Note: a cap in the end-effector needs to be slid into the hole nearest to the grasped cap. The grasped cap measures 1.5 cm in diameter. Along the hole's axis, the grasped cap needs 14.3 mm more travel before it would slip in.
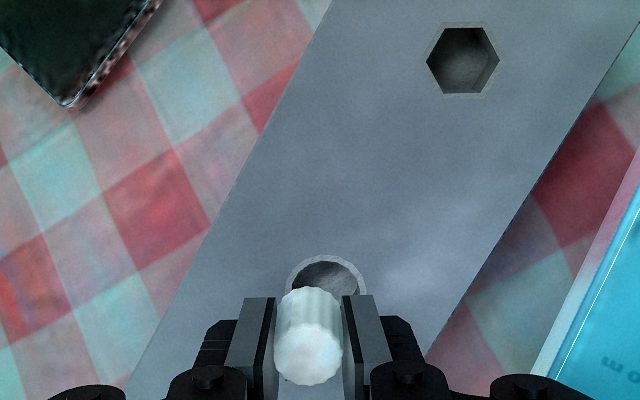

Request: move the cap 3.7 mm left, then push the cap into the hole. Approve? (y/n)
No. That move goes the wrong way. Swing the cap's back end 4 degrees toward the camera, pivoting on its leading end. Move the cap 3.7 mm right. Then guide it straight in.
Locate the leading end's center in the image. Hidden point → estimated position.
[309, 315]
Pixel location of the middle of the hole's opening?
[325, 293]
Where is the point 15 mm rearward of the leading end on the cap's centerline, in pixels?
[308, 347]
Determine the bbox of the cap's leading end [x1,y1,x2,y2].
[276, 284, 342, 344]
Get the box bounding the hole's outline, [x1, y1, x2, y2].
[291, 261, 359, 325]
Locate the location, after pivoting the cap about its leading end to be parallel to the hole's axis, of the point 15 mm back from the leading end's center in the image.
[307, 343]
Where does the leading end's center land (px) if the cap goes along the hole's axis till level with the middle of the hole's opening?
[310, 292]
